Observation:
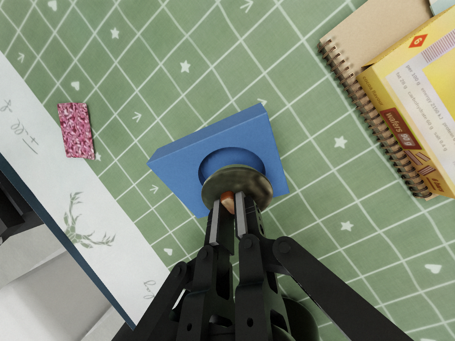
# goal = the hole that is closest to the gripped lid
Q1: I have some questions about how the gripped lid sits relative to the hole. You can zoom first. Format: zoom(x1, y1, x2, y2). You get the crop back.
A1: zoom(180, 100, 310, 230)
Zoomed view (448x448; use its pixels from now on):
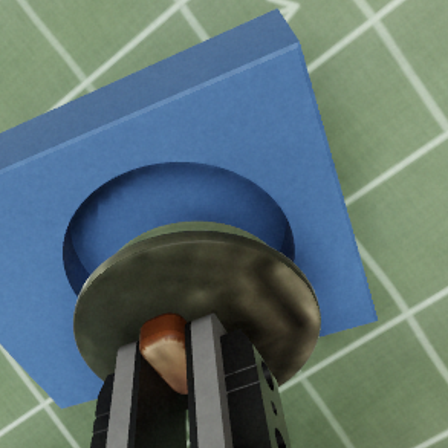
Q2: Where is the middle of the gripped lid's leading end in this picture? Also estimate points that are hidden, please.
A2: (194, 296)
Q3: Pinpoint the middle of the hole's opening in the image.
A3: (178, 264)
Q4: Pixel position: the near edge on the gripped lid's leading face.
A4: (192, 219)
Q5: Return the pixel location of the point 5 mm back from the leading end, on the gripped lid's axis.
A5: (194, 310)
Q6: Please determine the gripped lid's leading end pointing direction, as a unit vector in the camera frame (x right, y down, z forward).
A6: [0.02, -0.61, 0.79]
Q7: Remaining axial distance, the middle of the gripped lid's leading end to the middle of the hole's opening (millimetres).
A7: 10.3 mm
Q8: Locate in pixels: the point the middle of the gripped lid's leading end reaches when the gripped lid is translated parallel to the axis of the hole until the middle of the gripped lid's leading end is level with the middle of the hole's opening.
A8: (192, 271)
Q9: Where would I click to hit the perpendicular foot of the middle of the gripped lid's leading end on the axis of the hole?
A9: (178, 289)
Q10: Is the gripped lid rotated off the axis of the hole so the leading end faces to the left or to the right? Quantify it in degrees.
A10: 0.5 degrees right
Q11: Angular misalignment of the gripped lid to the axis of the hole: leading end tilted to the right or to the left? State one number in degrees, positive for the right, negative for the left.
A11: 0.5
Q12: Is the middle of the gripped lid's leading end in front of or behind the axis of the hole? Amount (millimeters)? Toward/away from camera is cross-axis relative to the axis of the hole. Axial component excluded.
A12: 2.7 mm behind
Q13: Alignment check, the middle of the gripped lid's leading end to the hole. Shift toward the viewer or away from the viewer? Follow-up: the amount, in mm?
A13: 2.7 mm toward
